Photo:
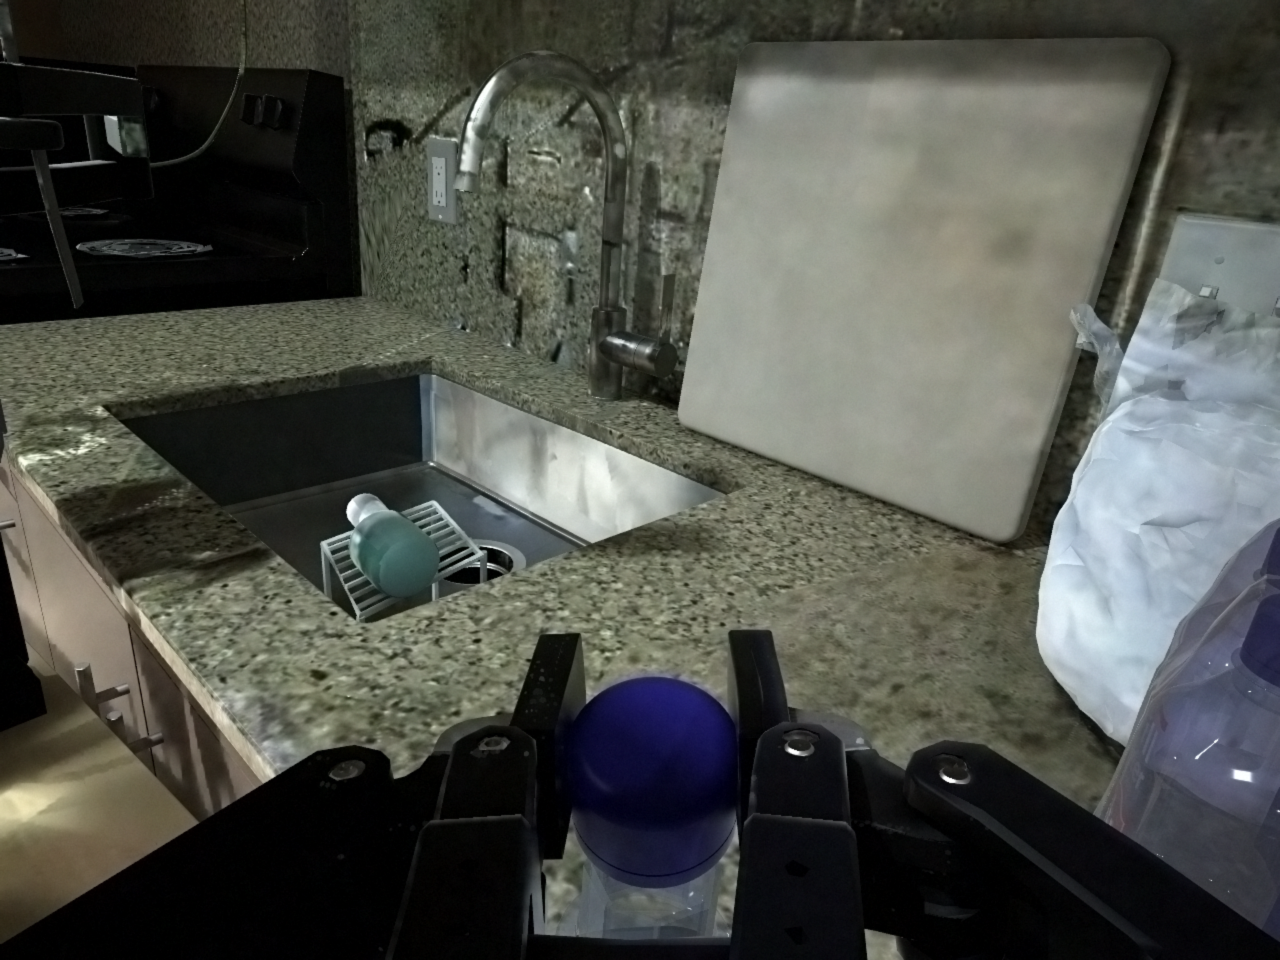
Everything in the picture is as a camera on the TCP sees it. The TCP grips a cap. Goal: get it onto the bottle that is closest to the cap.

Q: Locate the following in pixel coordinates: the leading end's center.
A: [654, 809]
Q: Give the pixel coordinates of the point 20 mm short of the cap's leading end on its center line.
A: [652, 738]
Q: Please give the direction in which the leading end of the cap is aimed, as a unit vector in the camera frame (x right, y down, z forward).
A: [0.02, 0.81, 0.59]
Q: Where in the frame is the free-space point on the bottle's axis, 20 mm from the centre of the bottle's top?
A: [663, 773]
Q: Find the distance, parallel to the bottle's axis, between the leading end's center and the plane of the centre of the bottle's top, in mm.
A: 5.6 mm
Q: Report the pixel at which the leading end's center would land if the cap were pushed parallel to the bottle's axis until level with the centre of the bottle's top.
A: [652, 833]
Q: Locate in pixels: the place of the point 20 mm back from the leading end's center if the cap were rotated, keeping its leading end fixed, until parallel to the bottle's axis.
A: [664, 716]
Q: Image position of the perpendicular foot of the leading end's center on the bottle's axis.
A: [656, 841]
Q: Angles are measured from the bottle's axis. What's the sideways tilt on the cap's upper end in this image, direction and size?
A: Left, 4°
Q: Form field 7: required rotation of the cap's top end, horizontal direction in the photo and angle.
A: Right, 4°
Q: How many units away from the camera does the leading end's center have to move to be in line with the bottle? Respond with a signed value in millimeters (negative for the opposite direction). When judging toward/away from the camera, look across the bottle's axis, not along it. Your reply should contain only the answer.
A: -7.3
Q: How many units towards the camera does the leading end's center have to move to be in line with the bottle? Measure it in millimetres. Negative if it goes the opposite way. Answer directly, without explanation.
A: +7.3
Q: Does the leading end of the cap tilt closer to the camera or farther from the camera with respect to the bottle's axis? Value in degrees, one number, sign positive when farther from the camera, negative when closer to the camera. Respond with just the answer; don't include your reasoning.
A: +14
